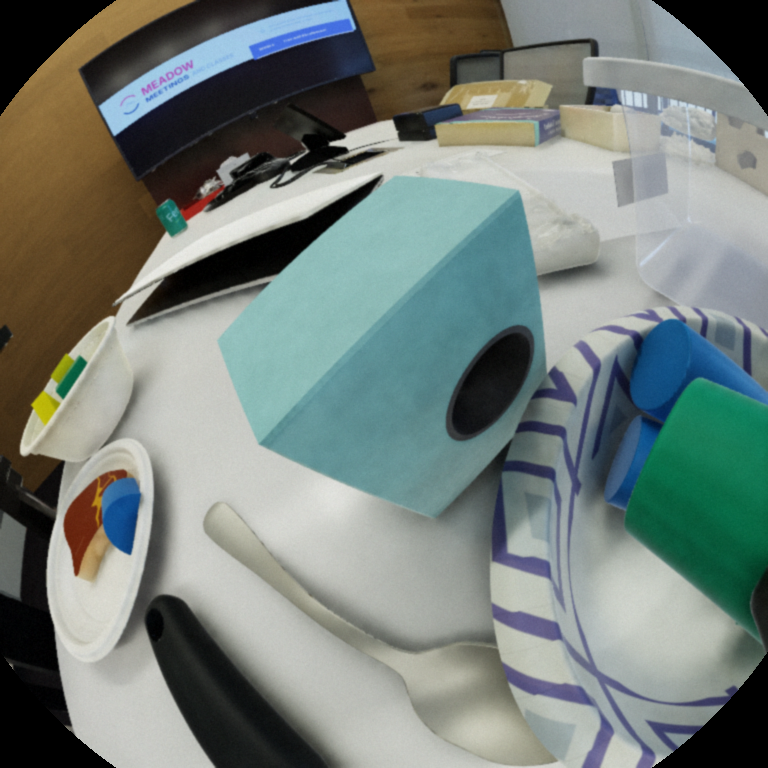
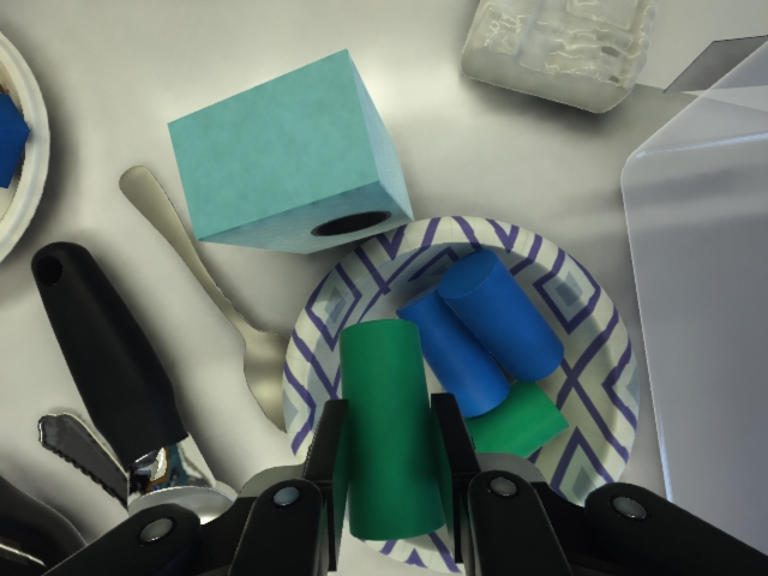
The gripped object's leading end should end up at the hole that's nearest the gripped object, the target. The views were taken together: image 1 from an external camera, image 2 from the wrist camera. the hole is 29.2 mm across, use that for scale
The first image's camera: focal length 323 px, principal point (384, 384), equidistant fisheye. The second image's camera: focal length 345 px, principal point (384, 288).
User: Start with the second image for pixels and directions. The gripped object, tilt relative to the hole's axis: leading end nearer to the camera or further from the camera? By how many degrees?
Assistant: 22° further
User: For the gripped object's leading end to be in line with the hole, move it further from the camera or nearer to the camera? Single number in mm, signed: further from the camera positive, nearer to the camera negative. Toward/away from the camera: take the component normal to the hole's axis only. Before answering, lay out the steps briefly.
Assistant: The second image: leading end at (378, 331), hole at (351, 224)
The first image: leading end at (670, 458), hole at (494, 386)
Let g be the gap along the axis, d the offset away from the second image's camera, and s the offset to the right in the second image
s ≈ 0.0 mm
In the second image it looks 38.2 mm out along the axis: 0.98 g + 0.21 d = 38.2
In the first image it looks -8.3 mm across the axis (down is positive): 0.53 d - 0.85 s = -8.3
Solving: g = 42.3 mm, d = -15.7 mm
Final answer: 15.7
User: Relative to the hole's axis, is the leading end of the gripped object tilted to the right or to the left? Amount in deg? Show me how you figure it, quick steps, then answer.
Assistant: Leading end at (378, 331)
50 mm back along its center line: (395, 492)
If it were straight, that would be at (412, 468)
The difference has a component of 21.1 px to the left
At about 3.08 px/mm, that's 21.1 / 3.08 = 6.9 mm
Its rear end leans asin(6.9 / 50) = 8° that way, so its leading end points to the right
Final answer: 8° right
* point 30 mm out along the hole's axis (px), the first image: (593, 460)
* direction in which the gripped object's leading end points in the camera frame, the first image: [-0.32, -0.31, 0.90]
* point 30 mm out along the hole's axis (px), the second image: (369, 297)
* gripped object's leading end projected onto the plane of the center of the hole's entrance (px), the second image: (349, 215)
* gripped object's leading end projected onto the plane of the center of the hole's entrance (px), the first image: (494, 339)
